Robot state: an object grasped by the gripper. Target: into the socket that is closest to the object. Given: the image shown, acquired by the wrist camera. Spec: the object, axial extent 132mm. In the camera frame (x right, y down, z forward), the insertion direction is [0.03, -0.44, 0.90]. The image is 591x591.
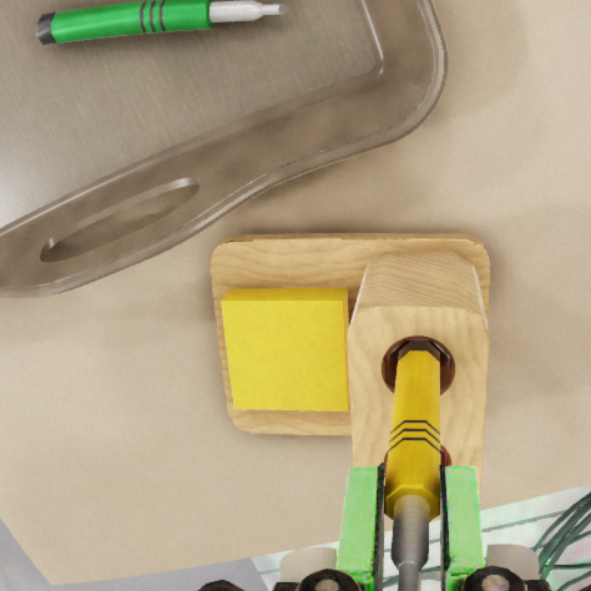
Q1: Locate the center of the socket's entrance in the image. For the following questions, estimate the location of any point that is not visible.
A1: [418, 369]
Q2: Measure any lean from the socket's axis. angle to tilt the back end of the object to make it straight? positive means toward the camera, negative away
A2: +1.7°
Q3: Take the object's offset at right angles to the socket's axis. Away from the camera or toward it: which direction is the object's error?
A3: Toward the camera.
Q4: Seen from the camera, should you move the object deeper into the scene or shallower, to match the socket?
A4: Deeper
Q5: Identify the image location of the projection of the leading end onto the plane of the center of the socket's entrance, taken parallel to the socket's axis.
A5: [419, 355]
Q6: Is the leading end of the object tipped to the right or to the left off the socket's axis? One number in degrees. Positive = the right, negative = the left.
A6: 0.4
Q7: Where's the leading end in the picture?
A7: [419, 357]
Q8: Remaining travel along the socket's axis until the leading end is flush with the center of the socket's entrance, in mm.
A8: 2.1 mm
